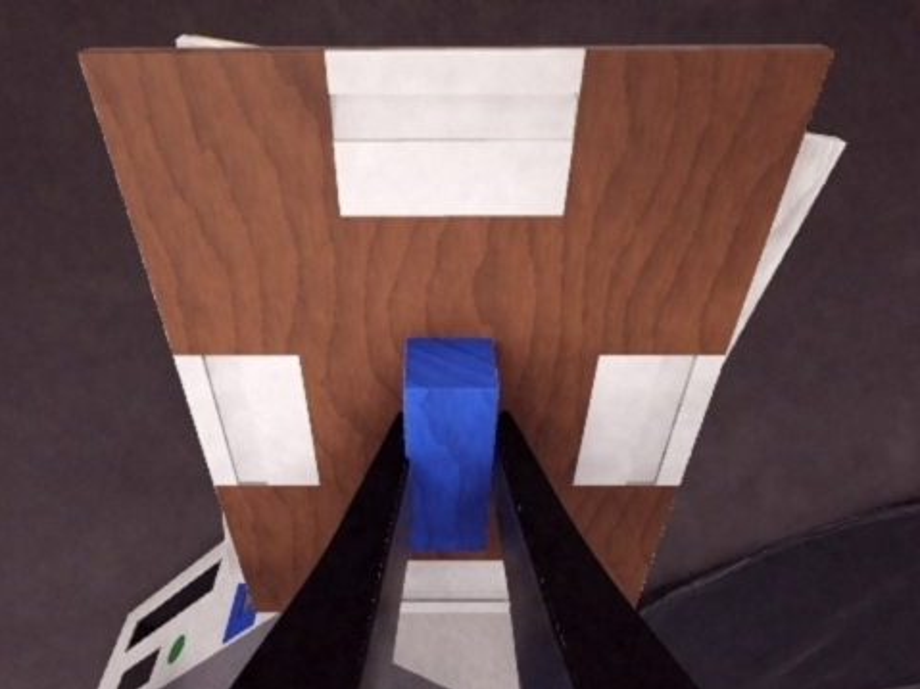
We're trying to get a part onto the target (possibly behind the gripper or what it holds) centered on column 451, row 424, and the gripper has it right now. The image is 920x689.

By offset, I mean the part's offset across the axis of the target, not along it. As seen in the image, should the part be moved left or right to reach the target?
Right
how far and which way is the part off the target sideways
1.0 mm left
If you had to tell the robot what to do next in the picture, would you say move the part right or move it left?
I'd say move it right.
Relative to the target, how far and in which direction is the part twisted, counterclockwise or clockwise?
It's twisted 8° counterclockwise.
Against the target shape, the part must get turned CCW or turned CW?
CW
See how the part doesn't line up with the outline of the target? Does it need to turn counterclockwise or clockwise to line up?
clockwise
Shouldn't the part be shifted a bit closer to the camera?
No
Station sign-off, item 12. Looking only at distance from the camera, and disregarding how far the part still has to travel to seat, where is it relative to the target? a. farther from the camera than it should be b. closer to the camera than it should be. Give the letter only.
b
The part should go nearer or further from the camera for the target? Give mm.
Further, 6.2 mm.
